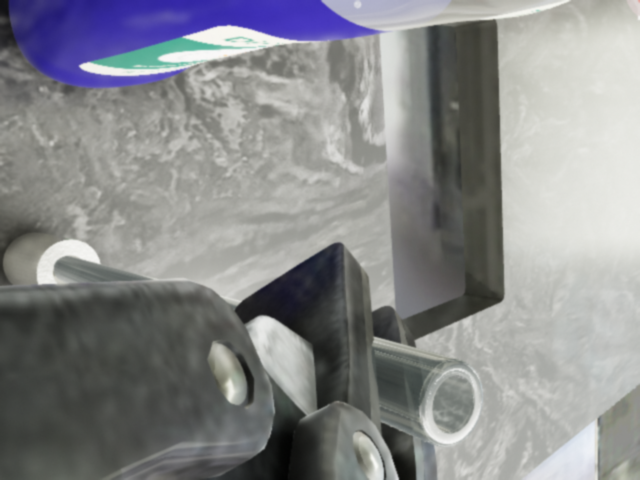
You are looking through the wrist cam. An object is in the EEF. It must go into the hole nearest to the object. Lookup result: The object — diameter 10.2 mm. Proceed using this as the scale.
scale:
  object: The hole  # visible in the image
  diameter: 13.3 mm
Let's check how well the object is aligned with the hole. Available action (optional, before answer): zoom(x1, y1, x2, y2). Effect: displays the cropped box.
zoom(0, 210, 120, 330)
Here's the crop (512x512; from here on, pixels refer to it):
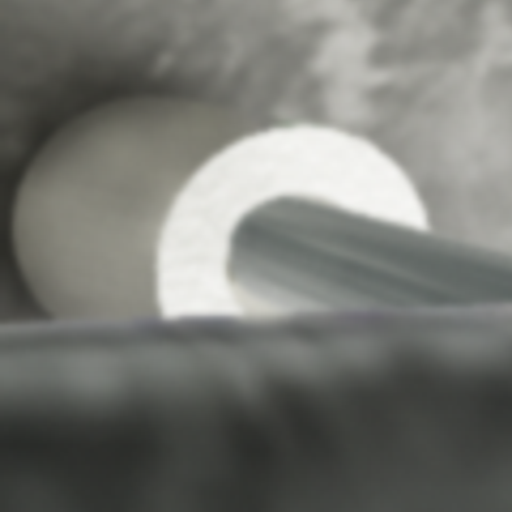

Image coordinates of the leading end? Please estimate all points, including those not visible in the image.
(287, 251)

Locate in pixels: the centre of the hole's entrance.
(298, 263)

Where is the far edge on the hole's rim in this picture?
(364, 282)

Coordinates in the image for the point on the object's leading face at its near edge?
(231, 235)

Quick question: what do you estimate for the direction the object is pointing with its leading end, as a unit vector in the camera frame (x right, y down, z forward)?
[-0.54, -0.04, 0.84]

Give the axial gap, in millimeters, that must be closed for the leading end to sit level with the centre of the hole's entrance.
4.5 mm

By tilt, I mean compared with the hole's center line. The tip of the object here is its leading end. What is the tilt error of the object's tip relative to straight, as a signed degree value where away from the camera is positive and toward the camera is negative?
+10.8°

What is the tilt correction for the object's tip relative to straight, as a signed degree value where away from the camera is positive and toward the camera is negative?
-10.8°

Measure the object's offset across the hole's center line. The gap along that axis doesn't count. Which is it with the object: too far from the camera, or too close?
Too close to the camera, 3.3 mm.

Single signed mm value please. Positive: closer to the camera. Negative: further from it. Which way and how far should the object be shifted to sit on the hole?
-3.3

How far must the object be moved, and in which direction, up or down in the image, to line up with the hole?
0.9 mm down
